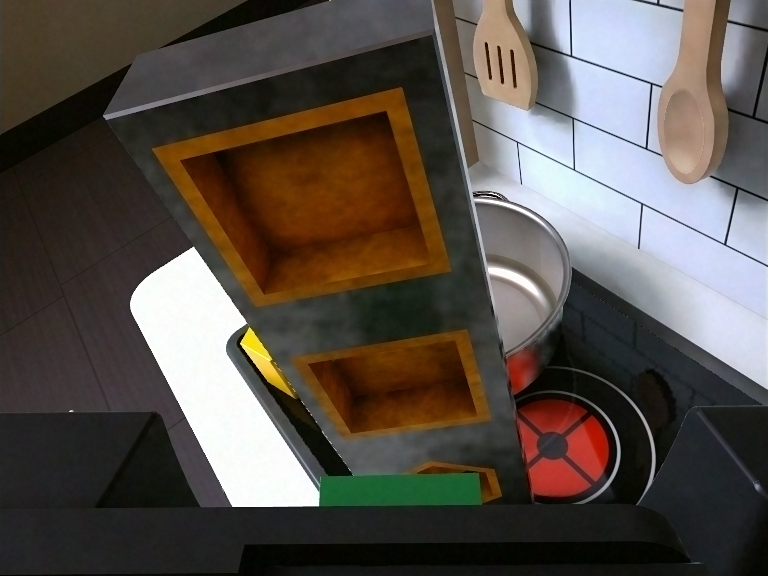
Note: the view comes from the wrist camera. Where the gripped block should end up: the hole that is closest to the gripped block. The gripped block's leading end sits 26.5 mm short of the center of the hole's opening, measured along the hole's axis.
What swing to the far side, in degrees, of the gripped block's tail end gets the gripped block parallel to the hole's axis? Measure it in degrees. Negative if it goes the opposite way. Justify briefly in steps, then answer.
Leading end at (400, 496)
10 mm back along its center line: (402, 536)
If it were straight, that would be at (401, 535)
The difference has a component of 1.9 px to the far side
At about 1.44 px/mm, that's 1.9 / 1.44 = 1.3 mm
Its tail end leans asin(1.3 / 10) = 7° that way, so its leading end points to the near side
=> -7
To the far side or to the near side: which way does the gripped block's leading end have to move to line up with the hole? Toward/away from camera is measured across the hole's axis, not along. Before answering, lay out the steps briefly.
Leading end at (400, 496), hole at (397, 391)
Gap along the axis ≈ 26.5 mm
Pushed straight in, it lands at (399, 408)
Its miss has a component of 17.2 px to the far side
Scale that way ≈ 1.85 px/mm
Offset = 17.2 / 1.85 = 9.3 mm
=> Near side
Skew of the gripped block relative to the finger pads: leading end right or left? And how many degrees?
Unclear from this view: somewhere between 18 degrees left and 11 degrees right. I'd look again from closer, or from another side.
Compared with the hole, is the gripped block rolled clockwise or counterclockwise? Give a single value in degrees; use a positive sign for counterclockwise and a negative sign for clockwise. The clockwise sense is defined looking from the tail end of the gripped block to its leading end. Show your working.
Across its leading end, its midline runs from (329, 498) to (473, 495)
Matched to the hole, that would run from (332, 502) to (472, 490)
So it's rolled about 12° clockwise
=> -12
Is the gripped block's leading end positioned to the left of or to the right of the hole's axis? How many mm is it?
Right, 0.3 mm
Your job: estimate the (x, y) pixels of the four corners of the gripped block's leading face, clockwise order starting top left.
(320, 476), (479, 472), (468, 513), (337, 516)
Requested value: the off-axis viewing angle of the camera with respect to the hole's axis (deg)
58 degrees
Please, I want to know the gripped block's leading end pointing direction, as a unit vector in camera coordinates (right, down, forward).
[-0.01, -0.82, 0.57]
